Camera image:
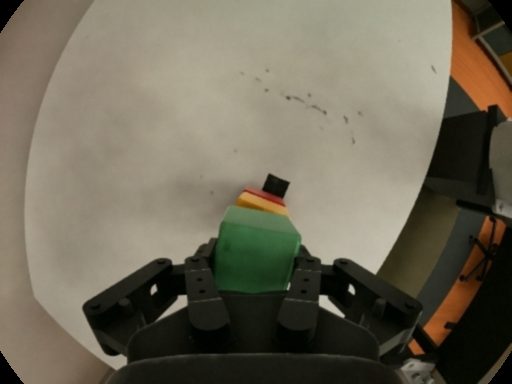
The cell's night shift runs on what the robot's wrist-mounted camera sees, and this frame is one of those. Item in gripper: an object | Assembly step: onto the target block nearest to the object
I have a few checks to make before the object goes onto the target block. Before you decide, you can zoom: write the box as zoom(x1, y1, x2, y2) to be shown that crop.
zoom(190, 190, 340, 340)
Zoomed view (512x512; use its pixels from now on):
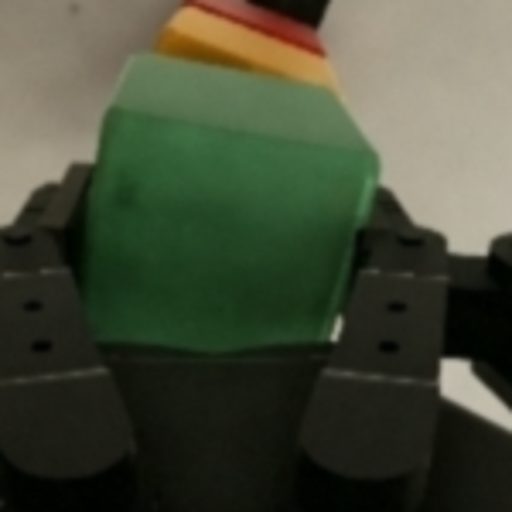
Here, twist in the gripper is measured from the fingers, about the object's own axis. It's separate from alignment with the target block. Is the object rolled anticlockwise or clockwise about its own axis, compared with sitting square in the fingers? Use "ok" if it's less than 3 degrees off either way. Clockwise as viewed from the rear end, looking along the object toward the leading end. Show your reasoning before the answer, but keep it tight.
Across its leading end, its midline runs from (115, 146) to (312, 180)
Square in the fingers, that would run from (114, 163) to (315, 163)
So it's rolled about 11° clockwise
Final answer: Clockwise
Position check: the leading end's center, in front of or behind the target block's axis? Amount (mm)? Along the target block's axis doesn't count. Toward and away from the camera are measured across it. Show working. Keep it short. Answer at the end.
Leading end at (215, 164), target block at (219, 152)
Gap along the axis ≈ 7.5 mm
Pushed straight on, it lands at (217, 154)
Its miss has a component of 2.4 px away from the viewer
Scale that way ≈ 3.83 px/mm
Offset = 2.4 / 3.83 = 0.6 mm
Final answer: 0.6 mm behind
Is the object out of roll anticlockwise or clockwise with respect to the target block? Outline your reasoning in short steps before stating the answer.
Across its leading end, its midline runs from (115, 146) to (312, 180)
Matched to the target block, that would run from (120, 130) to (307, 195)
So it's rolled about 10° anticlockwise
Final answer: Anticlockwise
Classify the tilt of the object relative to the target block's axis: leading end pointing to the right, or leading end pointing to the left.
Left
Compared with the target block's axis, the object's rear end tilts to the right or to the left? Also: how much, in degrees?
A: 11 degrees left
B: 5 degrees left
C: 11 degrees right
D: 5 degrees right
D
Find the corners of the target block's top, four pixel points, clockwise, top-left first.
(163, 28), (346, 100), (272, 262), (100, 197)
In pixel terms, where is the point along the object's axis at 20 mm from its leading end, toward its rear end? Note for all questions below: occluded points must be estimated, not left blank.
(216, 199)
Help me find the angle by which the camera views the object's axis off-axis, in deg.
21
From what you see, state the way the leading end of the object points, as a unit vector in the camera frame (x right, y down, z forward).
[-0.03, -0.15, 0.99]
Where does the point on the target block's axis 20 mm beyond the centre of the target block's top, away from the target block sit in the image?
(214, 182)
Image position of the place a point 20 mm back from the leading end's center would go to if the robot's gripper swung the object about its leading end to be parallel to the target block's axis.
(209, 197)
